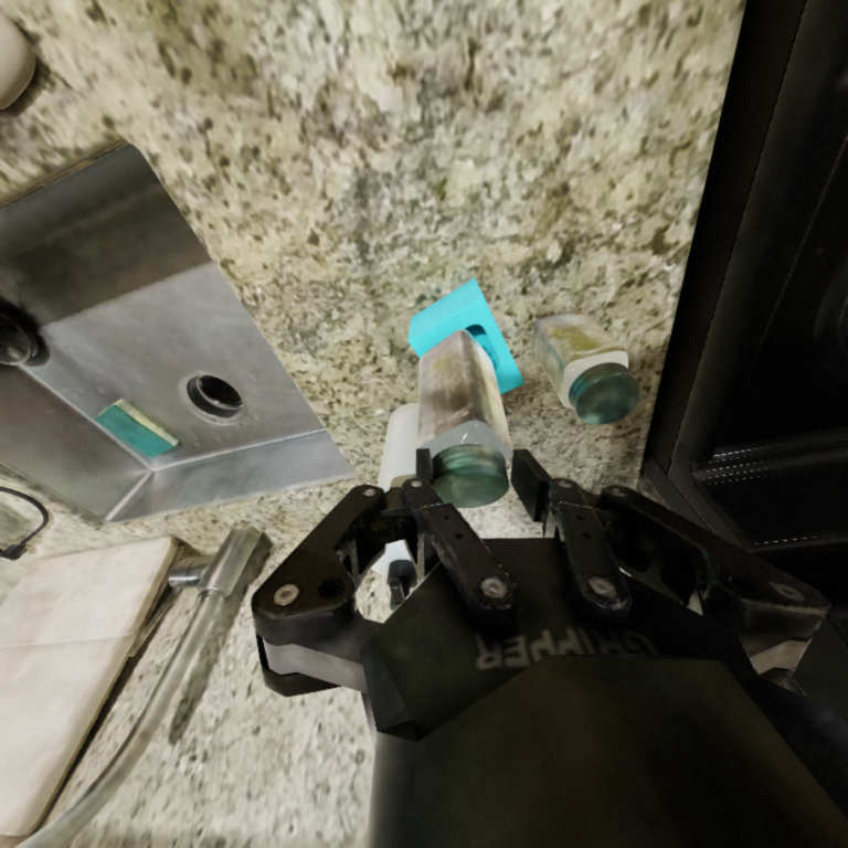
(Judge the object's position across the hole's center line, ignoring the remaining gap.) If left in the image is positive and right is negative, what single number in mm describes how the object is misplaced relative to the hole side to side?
+8.6 mm

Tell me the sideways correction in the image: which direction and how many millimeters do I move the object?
Right, 8.6 mm

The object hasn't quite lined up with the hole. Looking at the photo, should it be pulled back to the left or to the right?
It should be pulled back to the right.

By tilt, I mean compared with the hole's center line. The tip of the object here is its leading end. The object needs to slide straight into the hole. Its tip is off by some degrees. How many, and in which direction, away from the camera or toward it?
9 degrees, toward the camera.

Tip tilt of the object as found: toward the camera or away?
As found, the tip is tilted 9° toward the camera.

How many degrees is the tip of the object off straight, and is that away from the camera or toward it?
9°, toward the camera

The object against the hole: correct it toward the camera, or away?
away

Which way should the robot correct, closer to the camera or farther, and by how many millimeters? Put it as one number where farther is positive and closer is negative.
+8.7 mm

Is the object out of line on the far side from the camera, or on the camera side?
On the camera side, 8.7 mm.

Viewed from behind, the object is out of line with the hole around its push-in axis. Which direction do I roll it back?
Clockwise
